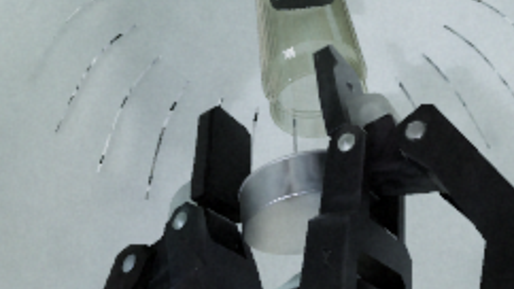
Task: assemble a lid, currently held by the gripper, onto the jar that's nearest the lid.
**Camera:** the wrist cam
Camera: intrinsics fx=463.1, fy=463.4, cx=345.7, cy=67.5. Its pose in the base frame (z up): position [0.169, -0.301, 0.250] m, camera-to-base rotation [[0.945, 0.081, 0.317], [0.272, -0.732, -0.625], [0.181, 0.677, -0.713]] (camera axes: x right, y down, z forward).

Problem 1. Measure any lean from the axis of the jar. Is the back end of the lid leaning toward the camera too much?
No
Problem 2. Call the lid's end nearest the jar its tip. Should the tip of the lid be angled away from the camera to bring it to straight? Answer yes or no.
yes
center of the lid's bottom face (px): [308, 186]
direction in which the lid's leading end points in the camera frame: [-0.20, -0.72, 0.66]
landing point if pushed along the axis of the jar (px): [297, 110]
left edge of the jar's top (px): [270, 115]
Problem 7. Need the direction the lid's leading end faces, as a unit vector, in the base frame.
[-0.04, 0.06, -1.00]
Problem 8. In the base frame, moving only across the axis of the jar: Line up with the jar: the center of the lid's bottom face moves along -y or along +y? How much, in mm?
+y, 2.8 mm
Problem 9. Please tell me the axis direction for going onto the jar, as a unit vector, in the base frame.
[0.00, 0.00, -1.00]
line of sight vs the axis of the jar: 48°
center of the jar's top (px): [320, 106]
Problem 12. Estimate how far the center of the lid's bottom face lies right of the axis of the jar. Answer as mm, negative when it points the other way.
-9.0
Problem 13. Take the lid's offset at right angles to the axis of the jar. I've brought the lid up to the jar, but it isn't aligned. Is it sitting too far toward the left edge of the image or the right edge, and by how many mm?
The left edge, 9.0 mm
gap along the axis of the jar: 33.9 mm
